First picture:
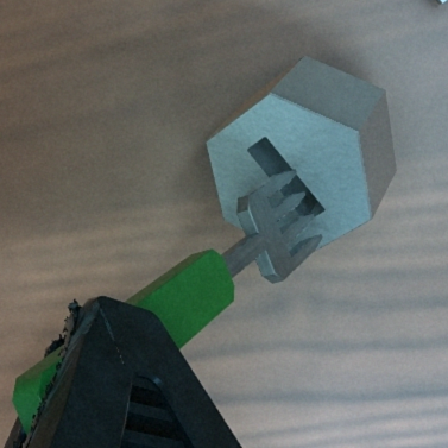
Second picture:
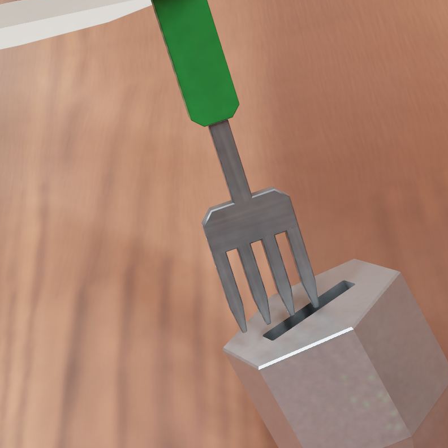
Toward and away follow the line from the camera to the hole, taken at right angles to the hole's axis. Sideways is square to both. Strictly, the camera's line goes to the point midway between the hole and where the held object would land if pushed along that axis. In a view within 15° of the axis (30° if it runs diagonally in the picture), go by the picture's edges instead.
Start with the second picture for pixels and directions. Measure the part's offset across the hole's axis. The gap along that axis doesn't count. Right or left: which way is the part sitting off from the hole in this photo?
left
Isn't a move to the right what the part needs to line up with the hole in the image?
Yes
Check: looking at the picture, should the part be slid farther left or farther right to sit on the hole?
Farther right
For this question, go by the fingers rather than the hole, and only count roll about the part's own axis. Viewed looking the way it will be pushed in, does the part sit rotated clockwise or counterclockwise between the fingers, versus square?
clockwise
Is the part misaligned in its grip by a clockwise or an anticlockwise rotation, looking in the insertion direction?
Clockwise
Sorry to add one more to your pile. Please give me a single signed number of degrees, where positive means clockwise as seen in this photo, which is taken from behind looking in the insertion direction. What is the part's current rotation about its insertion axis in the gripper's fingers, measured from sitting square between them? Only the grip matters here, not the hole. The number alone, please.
20
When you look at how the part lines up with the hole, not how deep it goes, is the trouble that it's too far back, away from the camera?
No
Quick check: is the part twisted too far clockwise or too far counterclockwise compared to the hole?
clockwise
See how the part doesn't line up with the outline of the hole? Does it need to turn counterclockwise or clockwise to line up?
counterclockwise
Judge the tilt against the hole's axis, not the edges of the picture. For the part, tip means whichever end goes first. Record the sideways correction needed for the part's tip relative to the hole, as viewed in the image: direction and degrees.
Right, 11°
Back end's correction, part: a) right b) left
b
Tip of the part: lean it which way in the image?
Right
